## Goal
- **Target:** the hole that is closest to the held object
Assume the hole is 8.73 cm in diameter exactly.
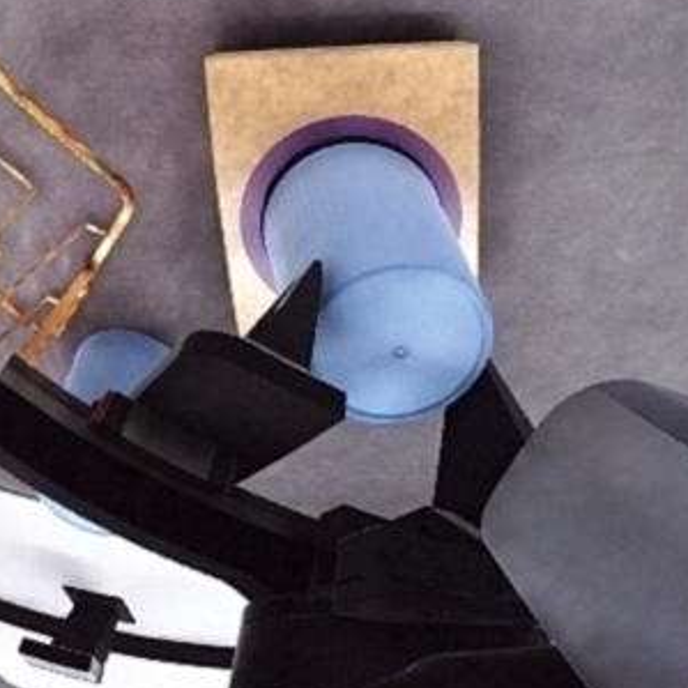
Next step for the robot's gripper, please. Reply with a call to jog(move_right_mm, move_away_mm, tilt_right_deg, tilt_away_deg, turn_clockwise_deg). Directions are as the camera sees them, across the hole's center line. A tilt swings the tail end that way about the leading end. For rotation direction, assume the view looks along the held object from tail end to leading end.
jog(-0.5, -1.0, -3, 3, 0)
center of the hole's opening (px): (352,225)
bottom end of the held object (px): (354,230)
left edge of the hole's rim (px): (262,240)
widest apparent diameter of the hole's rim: 183 px
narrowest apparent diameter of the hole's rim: 167 px
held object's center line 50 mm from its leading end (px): (370,273)
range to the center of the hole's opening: 25.9 cm
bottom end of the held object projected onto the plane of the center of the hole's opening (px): (353,227)
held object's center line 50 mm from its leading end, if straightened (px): (364,280)
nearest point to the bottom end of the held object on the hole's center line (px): (353,228)
